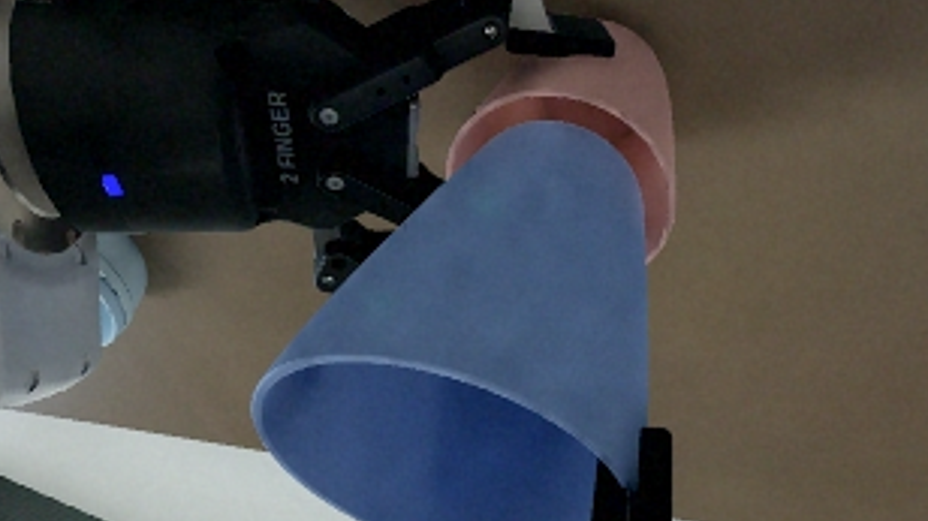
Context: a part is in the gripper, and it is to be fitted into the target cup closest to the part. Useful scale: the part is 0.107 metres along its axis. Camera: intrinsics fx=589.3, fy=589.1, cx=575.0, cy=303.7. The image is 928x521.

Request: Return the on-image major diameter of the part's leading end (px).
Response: 167
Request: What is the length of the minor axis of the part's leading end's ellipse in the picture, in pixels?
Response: 134
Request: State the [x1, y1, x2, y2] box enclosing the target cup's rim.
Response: [452, 96, 668, 284]
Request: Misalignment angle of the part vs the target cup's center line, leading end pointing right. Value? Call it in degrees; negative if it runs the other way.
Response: +2
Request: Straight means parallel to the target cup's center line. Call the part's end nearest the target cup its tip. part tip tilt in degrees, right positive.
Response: 2
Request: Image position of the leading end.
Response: (558, 195)
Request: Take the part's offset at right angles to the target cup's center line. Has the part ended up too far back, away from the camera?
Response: No
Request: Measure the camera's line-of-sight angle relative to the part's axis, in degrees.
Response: 37
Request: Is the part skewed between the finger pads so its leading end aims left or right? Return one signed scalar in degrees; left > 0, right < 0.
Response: -5
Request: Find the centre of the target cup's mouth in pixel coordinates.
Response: (558, 202)
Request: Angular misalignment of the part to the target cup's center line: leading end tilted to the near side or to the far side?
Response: Near side
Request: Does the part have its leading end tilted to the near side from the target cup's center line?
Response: Yes
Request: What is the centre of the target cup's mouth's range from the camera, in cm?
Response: 20.4 cm
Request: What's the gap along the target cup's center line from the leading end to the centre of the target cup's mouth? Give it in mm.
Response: 2.1 mm
